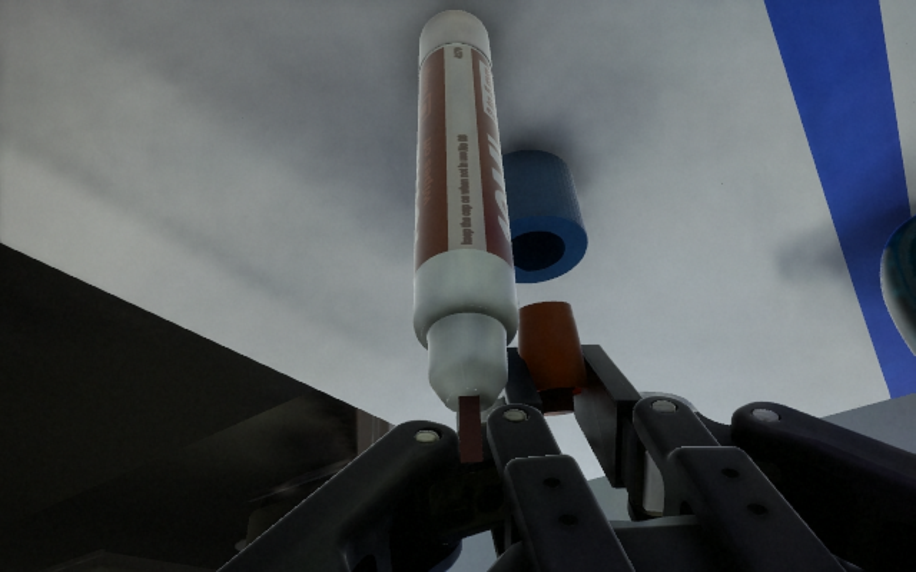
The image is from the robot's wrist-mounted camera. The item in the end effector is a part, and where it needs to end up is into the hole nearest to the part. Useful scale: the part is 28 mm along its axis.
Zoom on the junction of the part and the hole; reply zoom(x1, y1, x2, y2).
zoom(400, 120, 730, 450)
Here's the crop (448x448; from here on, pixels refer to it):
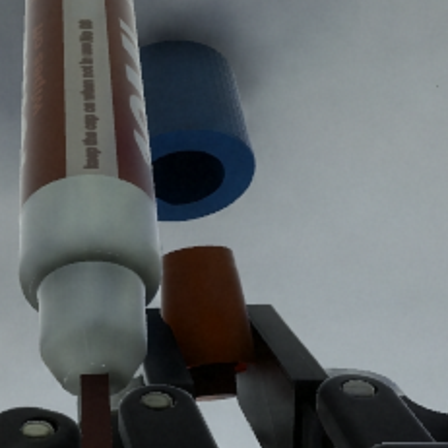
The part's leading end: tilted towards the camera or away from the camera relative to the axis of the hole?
Towards
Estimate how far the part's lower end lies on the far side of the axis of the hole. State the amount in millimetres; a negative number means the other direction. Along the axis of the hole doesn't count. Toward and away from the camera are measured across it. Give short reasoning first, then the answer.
Leading end at (196, 256), hole at (182, 178)
Gap along the axis ≈ 24.3 mm
Pushed straight in, it lands at (181, 164)
Its miss has a component of 14.1 px towards the camera
Scale that way ≈ 2.85 px/mm
Offset = 14.1 / 2.85 = 4.9 mm
=> -4.9
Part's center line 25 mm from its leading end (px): (211, 380)
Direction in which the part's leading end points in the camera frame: [-0.07, -0.94, 0.32]
